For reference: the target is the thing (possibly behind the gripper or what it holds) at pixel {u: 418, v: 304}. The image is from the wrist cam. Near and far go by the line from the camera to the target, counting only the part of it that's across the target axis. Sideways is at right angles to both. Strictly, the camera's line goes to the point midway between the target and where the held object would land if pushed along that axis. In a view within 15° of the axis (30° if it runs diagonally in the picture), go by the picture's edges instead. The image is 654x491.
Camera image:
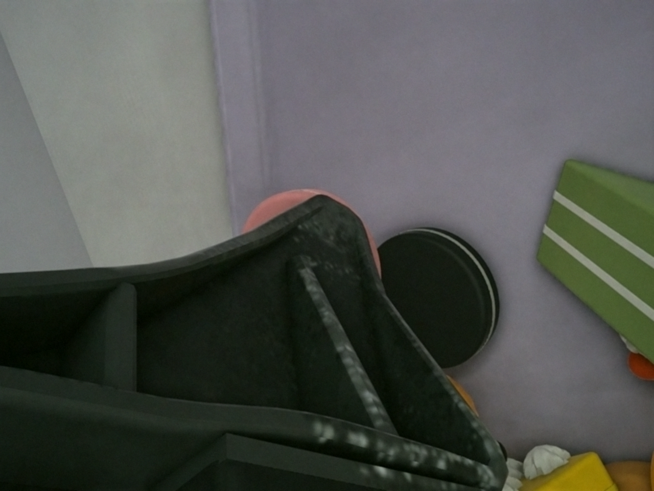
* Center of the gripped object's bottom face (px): (317, 265)
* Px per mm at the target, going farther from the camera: 2.4
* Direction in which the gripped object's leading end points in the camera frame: [0.60, -0.18, 0.78]
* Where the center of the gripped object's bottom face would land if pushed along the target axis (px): (389, 234)
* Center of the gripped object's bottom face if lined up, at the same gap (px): (352, 345)

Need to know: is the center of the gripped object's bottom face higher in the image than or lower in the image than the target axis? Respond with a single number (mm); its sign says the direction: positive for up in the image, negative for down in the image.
+24.7

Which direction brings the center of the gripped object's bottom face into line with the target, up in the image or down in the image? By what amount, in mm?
Down, 24.7 mm

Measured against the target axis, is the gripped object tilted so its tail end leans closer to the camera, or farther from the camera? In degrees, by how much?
Closer, 6°

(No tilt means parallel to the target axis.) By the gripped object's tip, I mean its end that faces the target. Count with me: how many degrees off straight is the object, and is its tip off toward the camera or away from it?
6 degrees, away from the camera.
